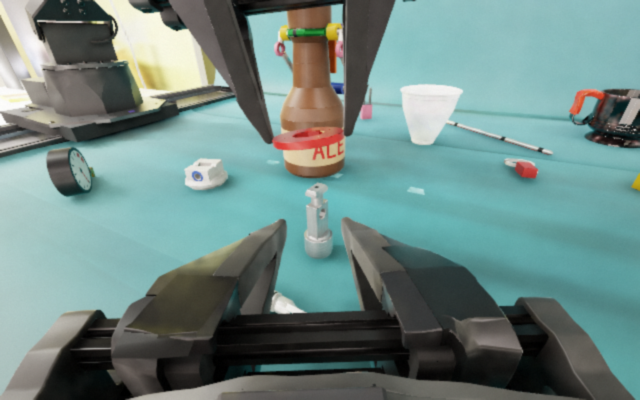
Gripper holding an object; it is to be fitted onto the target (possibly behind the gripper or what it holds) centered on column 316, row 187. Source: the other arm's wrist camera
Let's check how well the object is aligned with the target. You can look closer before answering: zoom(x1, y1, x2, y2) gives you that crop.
zoom(240, 110, 360, 230)
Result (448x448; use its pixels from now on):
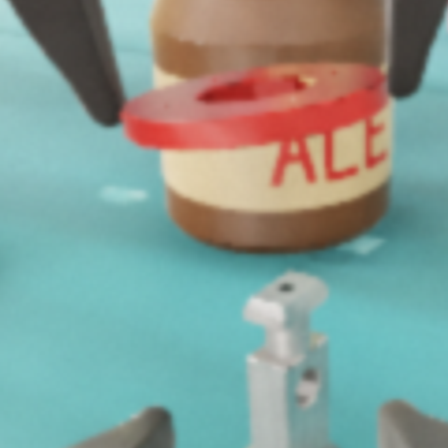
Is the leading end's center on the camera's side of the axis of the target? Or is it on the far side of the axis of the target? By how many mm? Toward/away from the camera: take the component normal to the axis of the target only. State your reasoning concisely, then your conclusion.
Leading end at (257, 118), target at (286, 287)
Gap along the axis ≈ 32.9 mm
Pushed straight on, it lands at (265, 294)
Its miss has a component of 5.5 px towards the camera
Scale that way ≈ 2.57 px/mm
Offset = 5.5 / 2.57 = 2.1 mm
So: Camera's side, 2.1 mm
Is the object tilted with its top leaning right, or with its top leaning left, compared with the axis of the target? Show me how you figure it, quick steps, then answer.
Leading end at (257, 118)
10 mm back along its center line: (249, 56)
If it were straight, that would be at (254, 57)
The difference has a component of 5.7 px left
At about 6.22 px/mm, that's 5.7 / 6.22 = 0.9 mm
Its top leans asin(0.9 / 10) = 5° that way, so its leading end points right
So: Left
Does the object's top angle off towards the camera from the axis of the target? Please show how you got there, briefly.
If it were straight, the object would be seen about 71° from end-on
It's seen about 79° from end-on
Its top leans 79 - 71 = 8° away from the camera, so its leading end points towards the camera
So: No
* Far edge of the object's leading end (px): (259, 93)
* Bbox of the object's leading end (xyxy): [125, 89, 387, 153]
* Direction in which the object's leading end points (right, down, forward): [0.12, 0.91, 0.39]
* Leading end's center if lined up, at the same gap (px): (280, 113)
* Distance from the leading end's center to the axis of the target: 4.4 mm
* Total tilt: 9°
